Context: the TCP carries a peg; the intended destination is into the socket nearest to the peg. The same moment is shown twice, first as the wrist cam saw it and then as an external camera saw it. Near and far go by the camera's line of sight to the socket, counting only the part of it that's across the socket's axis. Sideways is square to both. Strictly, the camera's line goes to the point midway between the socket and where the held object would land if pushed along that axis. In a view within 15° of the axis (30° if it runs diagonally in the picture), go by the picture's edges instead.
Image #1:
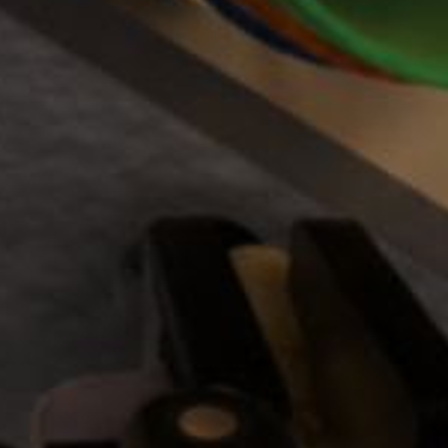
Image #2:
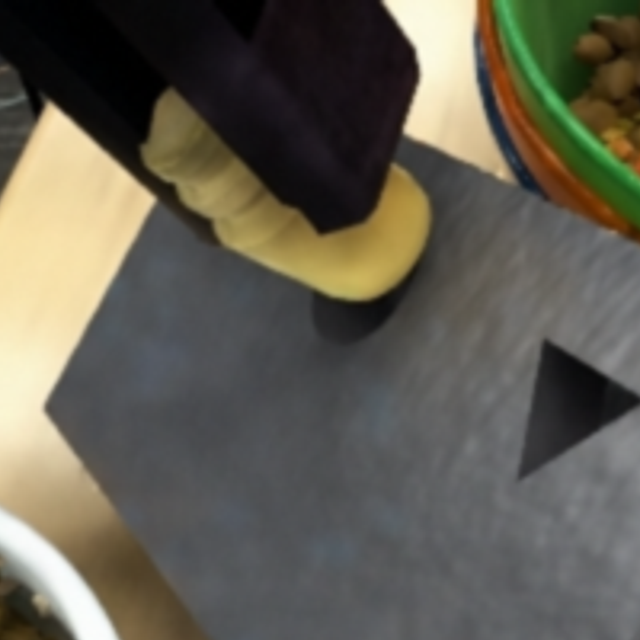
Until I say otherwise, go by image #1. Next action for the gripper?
Swing the peg's tail end 3 deg to the near side, pivoting on its leading end. Move the peg 5.5 mm left. Then guide it straight in.
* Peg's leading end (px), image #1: [247, 291]
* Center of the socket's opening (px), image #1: [193, 282]
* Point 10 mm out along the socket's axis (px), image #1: [197, 342]
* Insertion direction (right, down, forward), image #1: [0.14, -0.45, 0.88]
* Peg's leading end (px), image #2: [386, 243]
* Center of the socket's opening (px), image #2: [365, 272]
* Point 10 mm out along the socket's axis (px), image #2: [299, 234]
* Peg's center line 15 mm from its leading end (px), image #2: [281, 185]
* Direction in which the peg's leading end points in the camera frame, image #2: [0.72, 0.23, 0.65]
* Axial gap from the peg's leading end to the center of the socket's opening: 2.5 mm
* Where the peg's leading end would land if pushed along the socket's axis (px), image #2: [402, 253]
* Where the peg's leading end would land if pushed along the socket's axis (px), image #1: [246, 276]
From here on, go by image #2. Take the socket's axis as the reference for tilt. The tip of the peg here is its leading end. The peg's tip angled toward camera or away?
away
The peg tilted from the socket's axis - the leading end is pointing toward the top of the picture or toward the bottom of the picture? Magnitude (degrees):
2 deg up
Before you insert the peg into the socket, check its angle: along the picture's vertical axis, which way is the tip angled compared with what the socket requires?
Up
